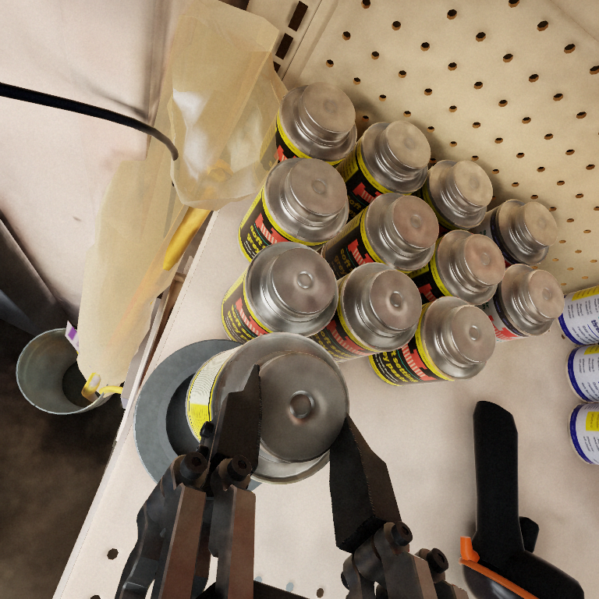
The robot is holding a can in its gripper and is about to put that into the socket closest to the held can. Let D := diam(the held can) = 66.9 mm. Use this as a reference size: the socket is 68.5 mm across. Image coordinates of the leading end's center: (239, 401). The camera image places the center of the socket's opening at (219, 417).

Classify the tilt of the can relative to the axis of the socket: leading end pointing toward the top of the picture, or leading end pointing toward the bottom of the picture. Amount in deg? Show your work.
Leading end at (239, 401)
50 mm back along its center line: (264, 403)
If it were straight, that would be at (263, 399)
The difference has a component of 3.8 px toward the bottom of the picture
At about 1.98 px/mm, that's 3.8 / 1.98 = 1.9 mm
Its back end leans asin(1.9 / 50) = 2° that way, so its leading end points toward the top of the picture
Answer: up, 2°
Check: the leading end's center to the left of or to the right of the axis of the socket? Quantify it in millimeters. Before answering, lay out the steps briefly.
Leading end at (239, 401), socket at (219, 417)
Gap along the axis ≈ 25.2 mm
Pushed straight in, it lands at (230, 402)
Its miss has a component of 10.6 px right
Scale that way ≈ 1.45 px/mm
Offset = 10.6 / 1.45 = 7.3 mm
Answer: right, 7.3 mm
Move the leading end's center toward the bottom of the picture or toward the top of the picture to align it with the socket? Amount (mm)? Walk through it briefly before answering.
Leading end at (239, 401), socket at (219, 417)
Gap along the axis ≈ 25.2 mm
Pushed straight in, it lands at (230, 402)
Its miss has a component of 14.6 px toward the top of the picture
Scale that way ≈ 1.52 px/mm
Offset = 14.6 / 1.52 = 9.6 mm
Answer: down, 9.6 mm
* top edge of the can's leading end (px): (242, 348)
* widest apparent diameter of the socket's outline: 108 px
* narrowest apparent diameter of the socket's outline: 100 px
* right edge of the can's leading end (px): (288, 402)
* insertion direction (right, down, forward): [-0.39, 0.25, 0.89]
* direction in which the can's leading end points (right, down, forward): [-0.40, 0.21, 0.89]
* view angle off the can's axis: 15°
